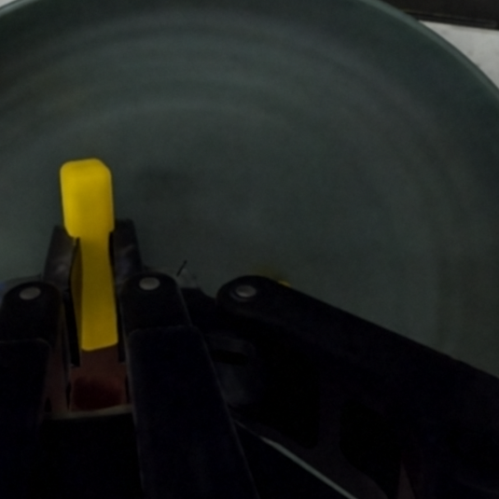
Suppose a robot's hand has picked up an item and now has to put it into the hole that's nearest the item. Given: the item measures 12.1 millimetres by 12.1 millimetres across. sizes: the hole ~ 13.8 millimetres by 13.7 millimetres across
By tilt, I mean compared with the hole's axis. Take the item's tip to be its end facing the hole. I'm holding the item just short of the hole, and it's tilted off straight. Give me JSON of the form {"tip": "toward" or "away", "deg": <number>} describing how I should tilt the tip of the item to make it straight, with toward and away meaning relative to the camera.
{"tip": "toward", "deg": 2}
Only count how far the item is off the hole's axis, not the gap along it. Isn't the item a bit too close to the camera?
No
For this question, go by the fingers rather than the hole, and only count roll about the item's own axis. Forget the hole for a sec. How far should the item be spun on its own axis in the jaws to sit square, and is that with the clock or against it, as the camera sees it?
13 degrees with the clock
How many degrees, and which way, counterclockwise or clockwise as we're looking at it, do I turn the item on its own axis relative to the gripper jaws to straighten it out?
13 degrees clockwise
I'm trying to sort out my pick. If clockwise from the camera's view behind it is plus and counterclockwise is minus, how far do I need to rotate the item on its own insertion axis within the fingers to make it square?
13°
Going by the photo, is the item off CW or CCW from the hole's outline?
It's off 13° CCW.
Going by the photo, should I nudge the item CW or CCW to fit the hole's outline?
Nudge it 13° CW.
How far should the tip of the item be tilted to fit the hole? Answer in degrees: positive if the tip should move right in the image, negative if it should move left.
-6°
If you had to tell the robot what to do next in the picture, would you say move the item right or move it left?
I'd say move it right.
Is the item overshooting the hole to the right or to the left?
left
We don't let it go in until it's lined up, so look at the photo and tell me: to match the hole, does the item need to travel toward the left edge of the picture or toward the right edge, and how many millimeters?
Toward the right edge, 1 mm
